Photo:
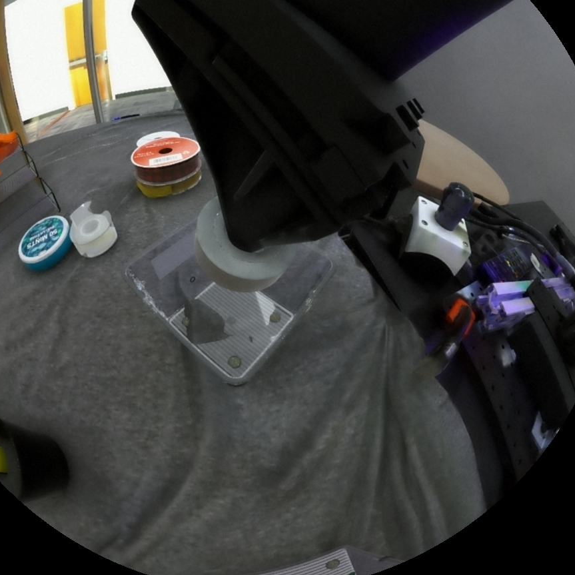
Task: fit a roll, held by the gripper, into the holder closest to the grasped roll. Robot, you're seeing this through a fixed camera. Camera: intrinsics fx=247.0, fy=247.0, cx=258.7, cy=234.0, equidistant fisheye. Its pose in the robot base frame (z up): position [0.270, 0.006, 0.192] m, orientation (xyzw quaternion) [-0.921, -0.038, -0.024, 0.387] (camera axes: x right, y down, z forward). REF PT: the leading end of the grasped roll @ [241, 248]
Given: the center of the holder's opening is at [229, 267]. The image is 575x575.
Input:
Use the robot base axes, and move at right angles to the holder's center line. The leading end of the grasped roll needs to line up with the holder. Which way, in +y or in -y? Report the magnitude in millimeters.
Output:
-y, 6 mm

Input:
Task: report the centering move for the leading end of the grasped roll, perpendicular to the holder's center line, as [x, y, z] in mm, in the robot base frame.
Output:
[-6.4, -6.1, 0.0]

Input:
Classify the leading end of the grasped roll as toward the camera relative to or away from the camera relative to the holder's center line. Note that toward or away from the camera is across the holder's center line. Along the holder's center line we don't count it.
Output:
Away

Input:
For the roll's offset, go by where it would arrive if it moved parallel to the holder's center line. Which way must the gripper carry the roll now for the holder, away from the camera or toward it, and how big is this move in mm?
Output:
Toward the camera, 5 mm.

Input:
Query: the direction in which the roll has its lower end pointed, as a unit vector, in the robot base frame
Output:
[-0.22, 0.18, -0.96]

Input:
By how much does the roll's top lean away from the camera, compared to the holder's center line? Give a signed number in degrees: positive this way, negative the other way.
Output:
-12

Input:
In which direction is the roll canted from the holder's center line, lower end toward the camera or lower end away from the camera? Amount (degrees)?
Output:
Away, 12 degrees

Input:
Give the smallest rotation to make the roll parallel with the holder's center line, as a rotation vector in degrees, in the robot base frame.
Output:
[-10, -13, 0]

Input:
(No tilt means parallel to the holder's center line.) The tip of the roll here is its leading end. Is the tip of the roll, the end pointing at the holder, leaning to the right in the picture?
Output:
No

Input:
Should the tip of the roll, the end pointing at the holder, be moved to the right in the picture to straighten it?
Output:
Yes

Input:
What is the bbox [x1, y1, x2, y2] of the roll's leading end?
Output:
[194, 210, 285, 292]

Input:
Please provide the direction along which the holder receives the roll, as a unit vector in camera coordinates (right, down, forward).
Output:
[-0.07, 0.71, 0.70]

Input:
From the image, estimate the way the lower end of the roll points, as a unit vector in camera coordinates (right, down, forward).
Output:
[-0.28, 0.54, 0.79]

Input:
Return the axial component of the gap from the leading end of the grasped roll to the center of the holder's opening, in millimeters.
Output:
11 mm

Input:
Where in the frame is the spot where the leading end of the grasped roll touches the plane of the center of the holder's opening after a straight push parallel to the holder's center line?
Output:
[241, 260]

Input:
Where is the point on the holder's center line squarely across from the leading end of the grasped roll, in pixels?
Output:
[228, 255]
